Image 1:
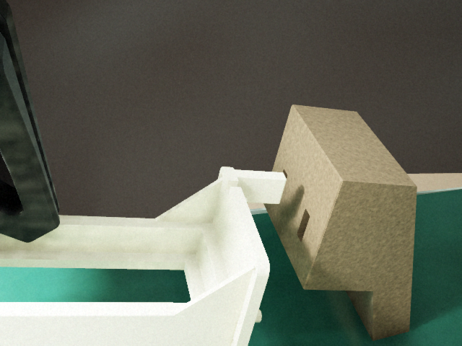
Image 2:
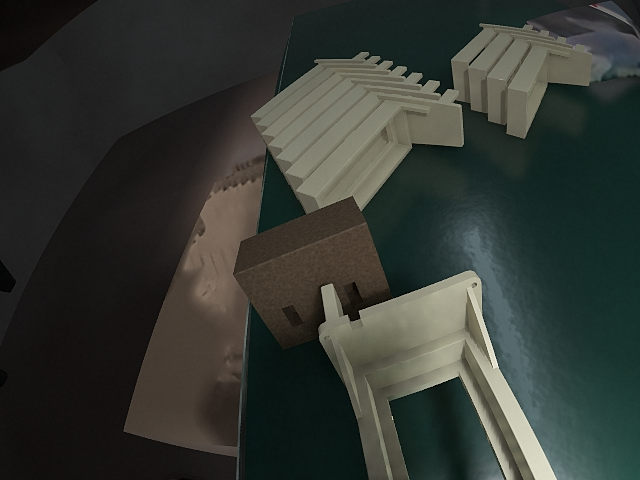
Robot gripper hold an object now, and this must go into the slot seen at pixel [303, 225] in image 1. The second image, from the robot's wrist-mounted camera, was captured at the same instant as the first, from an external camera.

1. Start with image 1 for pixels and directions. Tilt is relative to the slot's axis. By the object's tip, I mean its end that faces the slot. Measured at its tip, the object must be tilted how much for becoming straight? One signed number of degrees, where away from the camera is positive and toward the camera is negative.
+2°
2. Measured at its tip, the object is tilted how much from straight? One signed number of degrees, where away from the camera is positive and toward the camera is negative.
-2°
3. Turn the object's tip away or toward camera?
away
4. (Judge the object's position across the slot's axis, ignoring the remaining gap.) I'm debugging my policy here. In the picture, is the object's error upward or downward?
Upward
